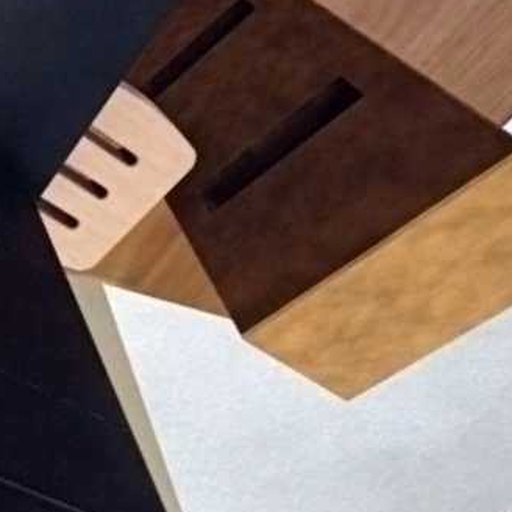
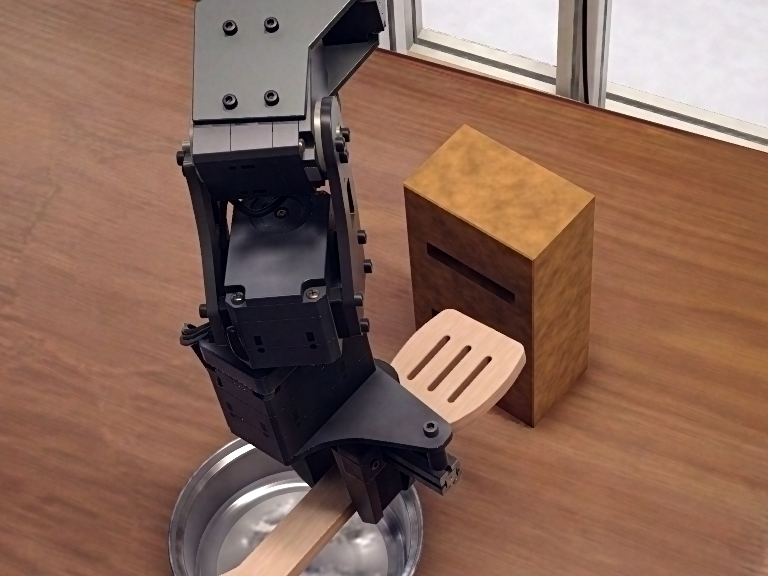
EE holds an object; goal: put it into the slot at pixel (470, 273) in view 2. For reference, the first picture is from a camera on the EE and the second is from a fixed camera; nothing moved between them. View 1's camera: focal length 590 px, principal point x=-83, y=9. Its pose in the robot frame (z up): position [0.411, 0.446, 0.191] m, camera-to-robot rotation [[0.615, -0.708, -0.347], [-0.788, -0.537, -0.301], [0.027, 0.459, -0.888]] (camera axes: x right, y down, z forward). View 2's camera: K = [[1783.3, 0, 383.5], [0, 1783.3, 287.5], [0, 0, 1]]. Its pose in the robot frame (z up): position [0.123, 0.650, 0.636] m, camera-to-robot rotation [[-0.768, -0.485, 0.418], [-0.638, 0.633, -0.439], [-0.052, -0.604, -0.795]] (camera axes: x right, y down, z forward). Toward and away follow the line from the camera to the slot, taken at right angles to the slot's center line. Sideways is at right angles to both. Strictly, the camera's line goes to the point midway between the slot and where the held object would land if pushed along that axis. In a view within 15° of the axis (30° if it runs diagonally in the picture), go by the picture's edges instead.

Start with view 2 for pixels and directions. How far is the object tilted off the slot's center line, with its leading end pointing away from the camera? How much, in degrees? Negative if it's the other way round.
-1.4
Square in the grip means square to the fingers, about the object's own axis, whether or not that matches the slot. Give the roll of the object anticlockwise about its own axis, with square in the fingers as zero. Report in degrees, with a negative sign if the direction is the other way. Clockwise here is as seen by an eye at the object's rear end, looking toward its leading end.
0.2
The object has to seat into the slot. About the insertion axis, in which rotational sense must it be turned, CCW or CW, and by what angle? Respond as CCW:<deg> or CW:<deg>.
CW:6.6
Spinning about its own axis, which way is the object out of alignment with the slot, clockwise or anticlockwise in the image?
It's out anticlockwise.
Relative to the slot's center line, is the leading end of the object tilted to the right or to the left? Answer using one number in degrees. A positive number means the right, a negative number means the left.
-0.9
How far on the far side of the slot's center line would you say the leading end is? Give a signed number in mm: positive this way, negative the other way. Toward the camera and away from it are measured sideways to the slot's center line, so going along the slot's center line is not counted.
-22.7
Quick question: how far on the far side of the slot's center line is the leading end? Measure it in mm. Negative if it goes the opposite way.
-22.7
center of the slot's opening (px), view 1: x=273, y=146
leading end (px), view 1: x=136, y=209
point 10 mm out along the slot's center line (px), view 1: x=248, y=126
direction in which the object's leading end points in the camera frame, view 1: [0.79, 0.55, 0.27]
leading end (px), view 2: x=488, y=331
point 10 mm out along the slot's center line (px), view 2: x=454, y=290
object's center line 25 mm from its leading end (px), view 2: x=447, y=376
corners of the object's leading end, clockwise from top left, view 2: x=450, y=305, x=526, y=345, x=528, y=357, x=452, y=317
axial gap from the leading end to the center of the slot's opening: 24.3 mm
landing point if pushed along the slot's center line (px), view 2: x=528, y=290
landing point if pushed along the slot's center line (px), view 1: x=205, y=253
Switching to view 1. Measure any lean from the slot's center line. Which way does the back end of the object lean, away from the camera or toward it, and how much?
Away from the camera, 1.6 degrees.
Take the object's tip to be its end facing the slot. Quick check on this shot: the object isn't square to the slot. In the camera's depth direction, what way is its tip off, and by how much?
Toward the camera, 1.6°
